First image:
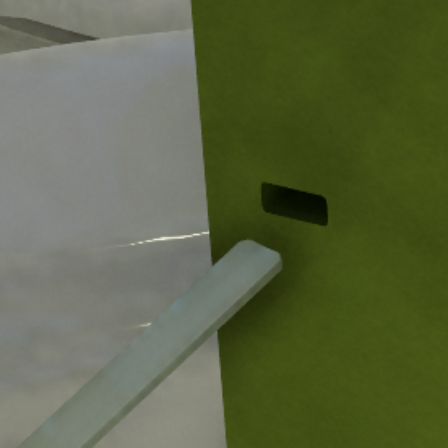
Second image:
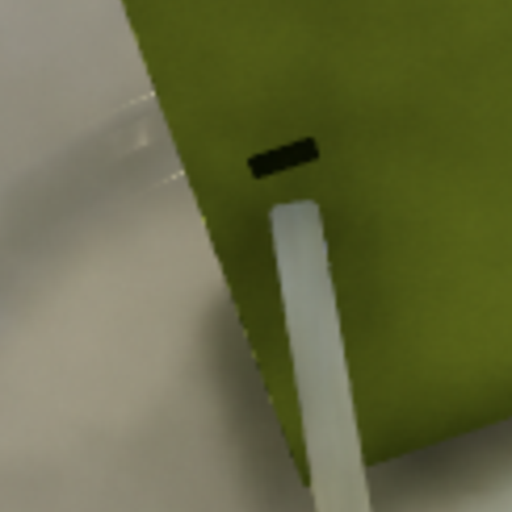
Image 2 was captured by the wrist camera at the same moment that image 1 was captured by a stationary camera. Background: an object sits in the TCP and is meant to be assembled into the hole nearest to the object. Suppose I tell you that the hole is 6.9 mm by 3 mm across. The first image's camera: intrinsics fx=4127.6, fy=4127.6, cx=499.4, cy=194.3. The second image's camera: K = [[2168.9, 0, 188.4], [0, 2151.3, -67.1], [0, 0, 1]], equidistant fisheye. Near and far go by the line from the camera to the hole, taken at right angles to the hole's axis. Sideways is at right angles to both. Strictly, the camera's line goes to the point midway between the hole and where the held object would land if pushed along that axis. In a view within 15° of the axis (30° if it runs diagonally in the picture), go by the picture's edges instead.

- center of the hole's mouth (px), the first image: (294, 204)
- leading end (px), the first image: (264, 251)
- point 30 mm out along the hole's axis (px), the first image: (93, 353)
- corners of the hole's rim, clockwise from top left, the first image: (260, 181), (326, 196), (328, 227), (262, 211)
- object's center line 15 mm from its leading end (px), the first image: (152, 354)
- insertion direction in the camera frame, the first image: [0.51, -0.41, 0.76]
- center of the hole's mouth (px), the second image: (283, 158)
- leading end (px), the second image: (293, 206)
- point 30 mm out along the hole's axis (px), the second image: (354, 360)
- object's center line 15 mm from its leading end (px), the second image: (312, 334)
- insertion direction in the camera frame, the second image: [-0.17, -0.51, 0.84]
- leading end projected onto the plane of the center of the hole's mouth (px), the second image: (284, 181)
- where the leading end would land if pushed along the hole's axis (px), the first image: (290, 232)
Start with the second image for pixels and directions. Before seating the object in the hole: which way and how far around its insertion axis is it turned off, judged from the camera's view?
clockwise 6°
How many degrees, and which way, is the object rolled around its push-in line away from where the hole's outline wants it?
6° clockwise.
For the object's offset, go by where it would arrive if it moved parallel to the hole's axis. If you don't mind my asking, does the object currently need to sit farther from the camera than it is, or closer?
closer
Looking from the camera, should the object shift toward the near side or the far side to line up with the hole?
Near side
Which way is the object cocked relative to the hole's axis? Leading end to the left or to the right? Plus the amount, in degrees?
9 deg right
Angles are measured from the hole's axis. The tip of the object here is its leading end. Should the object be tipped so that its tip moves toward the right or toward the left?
Its tip should move toward the left.
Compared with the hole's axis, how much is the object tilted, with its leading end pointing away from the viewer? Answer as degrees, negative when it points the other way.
-14
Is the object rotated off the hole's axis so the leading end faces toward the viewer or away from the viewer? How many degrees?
14 deg toward
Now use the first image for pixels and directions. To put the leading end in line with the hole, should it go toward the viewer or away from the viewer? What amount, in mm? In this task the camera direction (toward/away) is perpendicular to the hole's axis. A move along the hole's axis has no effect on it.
2 mm toward
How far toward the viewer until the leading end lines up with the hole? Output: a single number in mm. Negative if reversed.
2
